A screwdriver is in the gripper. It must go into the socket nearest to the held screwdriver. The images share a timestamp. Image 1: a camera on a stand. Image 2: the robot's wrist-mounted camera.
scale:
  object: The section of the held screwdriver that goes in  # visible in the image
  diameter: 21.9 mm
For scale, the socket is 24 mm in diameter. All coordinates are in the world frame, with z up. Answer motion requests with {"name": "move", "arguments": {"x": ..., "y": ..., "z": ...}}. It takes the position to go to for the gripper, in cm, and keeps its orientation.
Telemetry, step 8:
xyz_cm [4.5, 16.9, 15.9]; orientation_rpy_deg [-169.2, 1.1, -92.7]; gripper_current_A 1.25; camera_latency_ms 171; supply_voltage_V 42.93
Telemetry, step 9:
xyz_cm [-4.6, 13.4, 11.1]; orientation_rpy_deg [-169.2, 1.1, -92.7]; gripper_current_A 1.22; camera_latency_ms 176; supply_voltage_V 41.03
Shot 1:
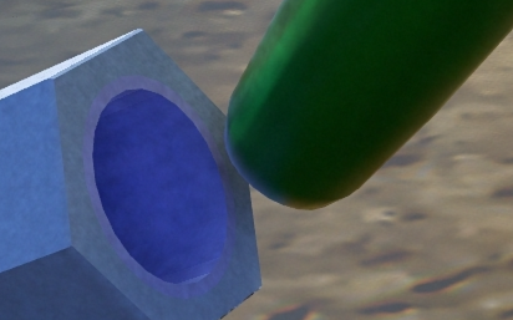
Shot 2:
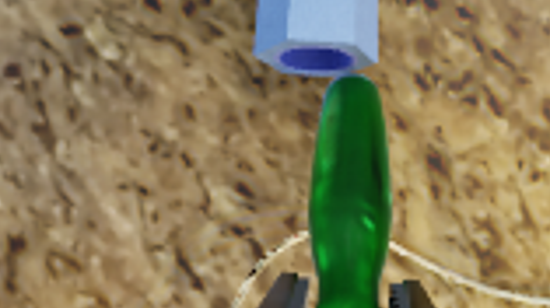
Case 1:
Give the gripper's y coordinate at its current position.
13.4
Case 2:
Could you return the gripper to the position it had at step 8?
{"name": "move", "arguments": {"x": 4.5, "y": 16.9, "z": 15.9}}
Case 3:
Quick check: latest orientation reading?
[-169.2, 1.1, -92.7]
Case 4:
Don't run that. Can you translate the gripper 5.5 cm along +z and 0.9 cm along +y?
{"name": "move", "arguments": {"x": -4.6, "y": 14.3, "z": 16.6}}
